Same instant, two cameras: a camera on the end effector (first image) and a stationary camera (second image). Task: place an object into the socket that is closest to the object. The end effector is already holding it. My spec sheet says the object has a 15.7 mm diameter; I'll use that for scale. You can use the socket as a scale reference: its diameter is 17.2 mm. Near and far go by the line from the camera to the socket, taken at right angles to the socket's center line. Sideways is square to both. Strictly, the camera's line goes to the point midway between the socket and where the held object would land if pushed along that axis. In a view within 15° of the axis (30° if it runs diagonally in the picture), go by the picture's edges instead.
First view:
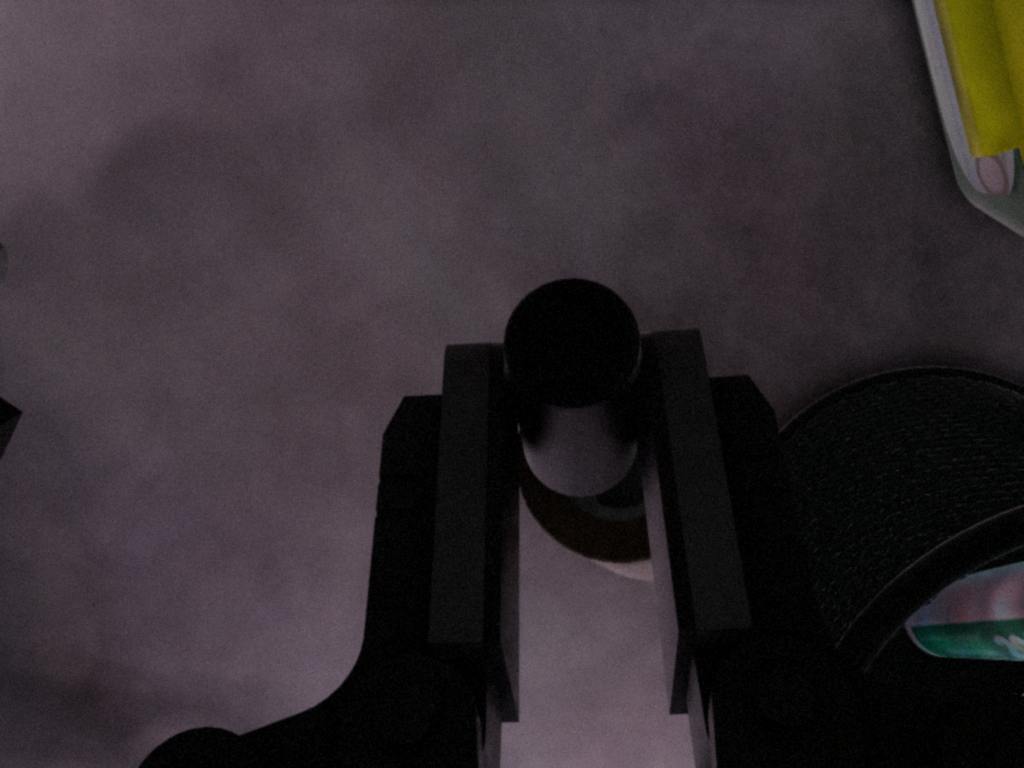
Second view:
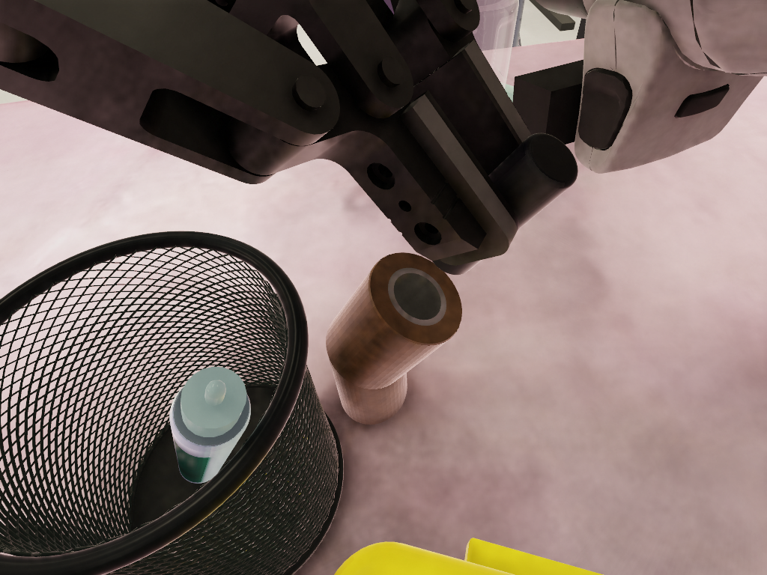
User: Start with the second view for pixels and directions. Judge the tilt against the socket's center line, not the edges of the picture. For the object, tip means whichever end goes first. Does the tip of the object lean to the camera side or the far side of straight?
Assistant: It leans to the far side, by 9°.
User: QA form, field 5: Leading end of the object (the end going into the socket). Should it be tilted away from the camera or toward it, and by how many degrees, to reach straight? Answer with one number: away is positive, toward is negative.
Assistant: -9°
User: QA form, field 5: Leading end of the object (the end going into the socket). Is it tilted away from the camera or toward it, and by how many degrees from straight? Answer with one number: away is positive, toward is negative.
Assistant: 9°
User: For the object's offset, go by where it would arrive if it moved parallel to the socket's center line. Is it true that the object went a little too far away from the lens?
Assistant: Yes
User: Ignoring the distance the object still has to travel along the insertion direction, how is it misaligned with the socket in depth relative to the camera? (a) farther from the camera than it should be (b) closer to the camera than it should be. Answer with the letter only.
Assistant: a
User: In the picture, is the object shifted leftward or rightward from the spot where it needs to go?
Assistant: It's shifted leftward.
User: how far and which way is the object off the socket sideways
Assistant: 2.4 mm left
